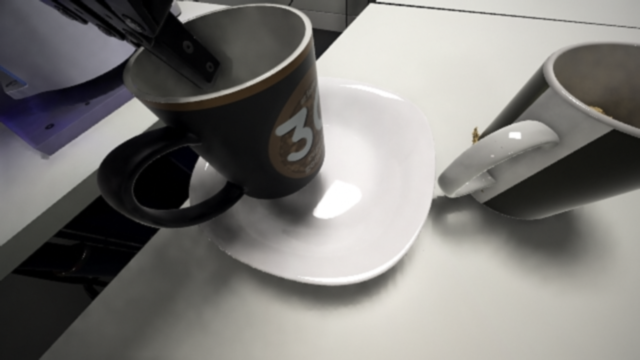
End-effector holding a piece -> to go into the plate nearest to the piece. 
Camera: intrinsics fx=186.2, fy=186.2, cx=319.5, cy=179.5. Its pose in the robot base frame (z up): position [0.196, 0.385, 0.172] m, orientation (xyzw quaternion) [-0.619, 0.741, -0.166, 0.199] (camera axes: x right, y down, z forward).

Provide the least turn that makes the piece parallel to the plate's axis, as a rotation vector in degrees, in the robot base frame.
[1, -1, 0]
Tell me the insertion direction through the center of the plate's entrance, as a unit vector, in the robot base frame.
[0.00, 0.00, -1.00]
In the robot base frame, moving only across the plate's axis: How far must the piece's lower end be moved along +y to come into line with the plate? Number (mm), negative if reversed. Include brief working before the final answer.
Move right ≈ 36.2 mm, along [0.15, -0.99, 0.00]
Move farther from the camera ≈ -0.6 mm, along [0.99, 0.15, 0.00]
y: 36.2 × -0.99 + -0.6 × 0.15 = -35.9 mm
So: -35.9
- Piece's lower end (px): x=276, y=155
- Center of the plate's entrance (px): x=316, y=147
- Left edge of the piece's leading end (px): x=228, y=170
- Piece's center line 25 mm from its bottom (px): x=266, y=135
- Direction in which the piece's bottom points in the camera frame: [0.10, 0.50, 0.86]
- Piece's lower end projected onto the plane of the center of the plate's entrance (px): x=277, y=158
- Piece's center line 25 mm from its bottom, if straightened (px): x=267, y=135
